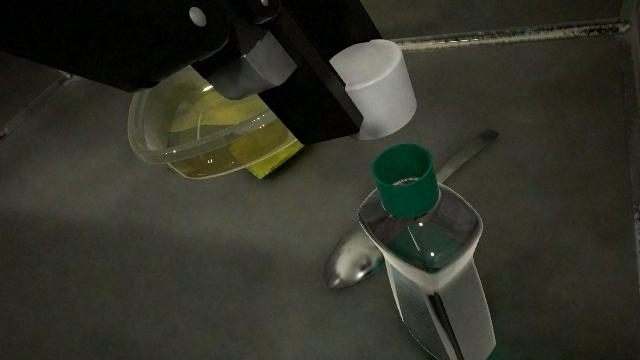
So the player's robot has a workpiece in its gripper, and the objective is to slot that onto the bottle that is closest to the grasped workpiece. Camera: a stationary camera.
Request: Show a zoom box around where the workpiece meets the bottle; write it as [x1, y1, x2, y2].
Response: [230, 10, 450, 230]
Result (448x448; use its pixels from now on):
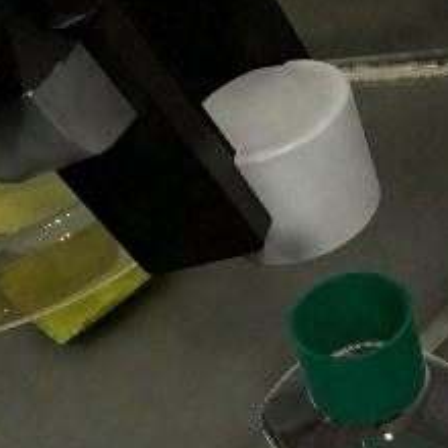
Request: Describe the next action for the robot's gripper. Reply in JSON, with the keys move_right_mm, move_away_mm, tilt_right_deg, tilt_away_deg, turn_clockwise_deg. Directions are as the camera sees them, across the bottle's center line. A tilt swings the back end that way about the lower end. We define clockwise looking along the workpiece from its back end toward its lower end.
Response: {"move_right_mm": 2.8, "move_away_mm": -0.8, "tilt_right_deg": 3, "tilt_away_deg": -1, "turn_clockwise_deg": 0}
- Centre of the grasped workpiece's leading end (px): (300, 211)
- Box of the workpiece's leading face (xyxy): [226, 161, 380, 266]
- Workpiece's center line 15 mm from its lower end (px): (270, 126)
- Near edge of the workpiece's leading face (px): (313, 259)
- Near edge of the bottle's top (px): (361, 358)
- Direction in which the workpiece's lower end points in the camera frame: [0.36, 0.67, 0.65]
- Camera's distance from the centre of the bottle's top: 14.7 cm
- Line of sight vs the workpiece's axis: 54°
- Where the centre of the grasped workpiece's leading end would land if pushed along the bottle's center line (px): (331, 316)
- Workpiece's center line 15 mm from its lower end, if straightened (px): (275, 124)
